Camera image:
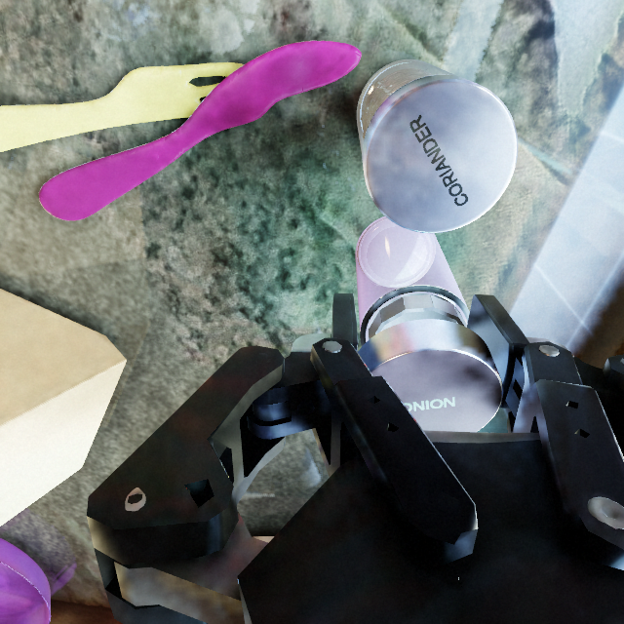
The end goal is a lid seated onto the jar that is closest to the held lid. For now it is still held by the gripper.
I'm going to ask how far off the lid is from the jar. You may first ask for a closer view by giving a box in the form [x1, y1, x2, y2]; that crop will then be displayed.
[300, 210, 550, 460]
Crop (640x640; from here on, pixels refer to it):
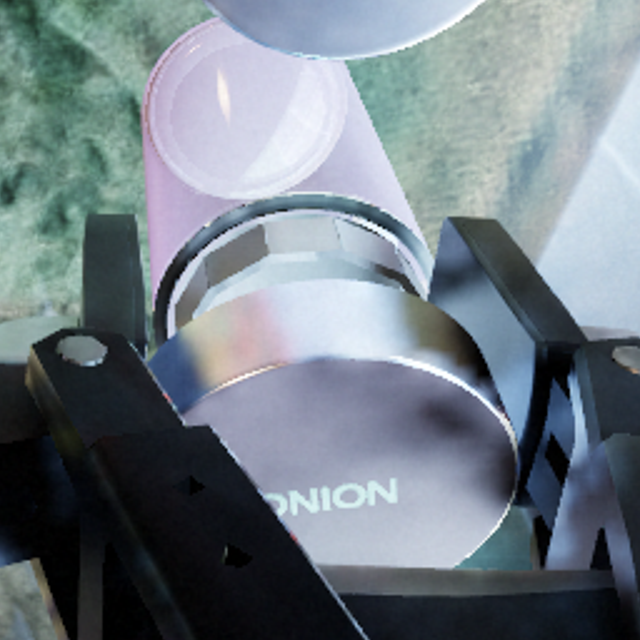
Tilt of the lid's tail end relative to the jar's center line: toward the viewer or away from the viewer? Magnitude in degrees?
away, 6 deg
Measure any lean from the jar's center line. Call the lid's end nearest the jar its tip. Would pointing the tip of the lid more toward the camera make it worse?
Yes
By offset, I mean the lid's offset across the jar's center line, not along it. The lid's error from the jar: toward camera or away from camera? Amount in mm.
Toward camera, 10.6 mm.
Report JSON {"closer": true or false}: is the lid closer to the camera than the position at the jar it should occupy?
{"closer": true}
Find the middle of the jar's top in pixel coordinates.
[306, 360]
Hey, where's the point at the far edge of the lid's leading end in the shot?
[333, 529]
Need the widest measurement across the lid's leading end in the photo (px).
365 px
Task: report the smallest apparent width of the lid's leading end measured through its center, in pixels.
251 px
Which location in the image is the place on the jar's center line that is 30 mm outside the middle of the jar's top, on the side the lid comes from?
[341, 505]
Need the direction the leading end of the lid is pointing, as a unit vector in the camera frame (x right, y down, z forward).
[0.02, -0.61, 0.79]
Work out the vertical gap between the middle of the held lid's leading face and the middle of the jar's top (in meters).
0.0252 m
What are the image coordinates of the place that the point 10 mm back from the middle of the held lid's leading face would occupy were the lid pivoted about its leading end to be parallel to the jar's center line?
[318, 472]
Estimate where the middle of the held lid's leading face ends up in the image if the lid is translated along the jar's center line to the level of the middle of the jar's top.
[280, 303]
